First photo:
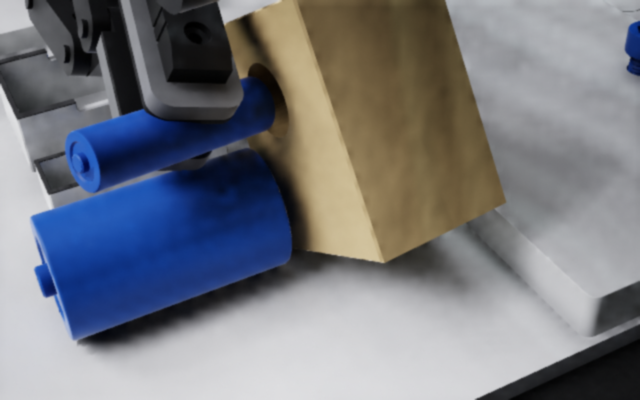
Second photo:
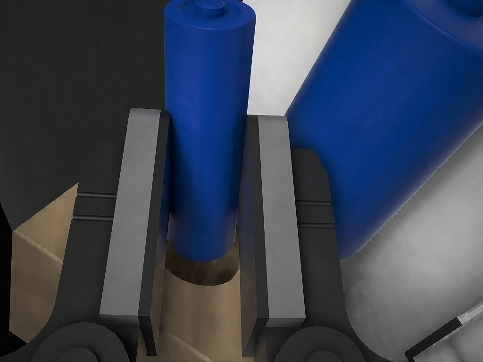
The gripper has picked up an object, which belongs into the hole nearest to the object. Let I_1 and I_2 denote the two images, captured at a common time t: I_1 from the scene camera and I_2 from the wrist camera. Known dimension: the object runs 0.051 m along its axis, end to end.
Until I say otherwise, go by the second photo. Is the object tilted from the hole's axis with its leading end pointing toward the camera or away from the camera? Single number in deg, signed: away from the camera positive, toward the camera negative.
-0.8
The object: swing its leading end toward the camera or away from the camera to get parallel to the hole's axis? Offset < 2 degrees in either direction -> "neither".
neither
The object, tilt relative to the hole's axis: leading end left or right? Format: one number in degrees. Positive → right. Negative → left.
+13.7
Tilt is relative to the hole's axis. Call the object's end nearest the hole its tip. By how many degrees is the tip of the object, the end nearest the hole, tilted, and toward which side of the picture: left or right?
13.7° to the right
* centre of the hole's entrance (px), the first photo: (267, 100)
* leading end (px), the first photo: (258, 103)
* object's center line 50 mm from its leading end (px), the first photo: (80, 163)
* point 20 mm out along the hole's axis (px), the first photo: (196, 127)
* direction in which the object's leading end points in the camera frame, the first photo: [0.72, -0.32, 0.62]
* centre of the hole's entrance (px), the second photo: (199, 247)
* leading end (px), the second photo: (201, 239)
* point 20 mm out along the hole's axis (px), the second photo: (225, 182)
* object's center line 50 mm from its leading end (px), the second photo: (210, 7)
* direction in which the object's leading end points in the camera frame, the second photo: [-0.07, 0.78, 0.62]
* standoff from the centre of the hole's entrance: 0.003 m
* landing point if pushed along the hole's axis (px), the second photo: (198, 247)
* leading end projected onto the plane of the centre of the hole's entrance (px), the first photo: (267, 99)
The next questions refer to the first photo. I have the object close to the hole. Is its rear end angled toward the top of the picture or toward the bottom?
Top
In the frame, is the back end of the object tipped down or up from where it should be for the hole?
up
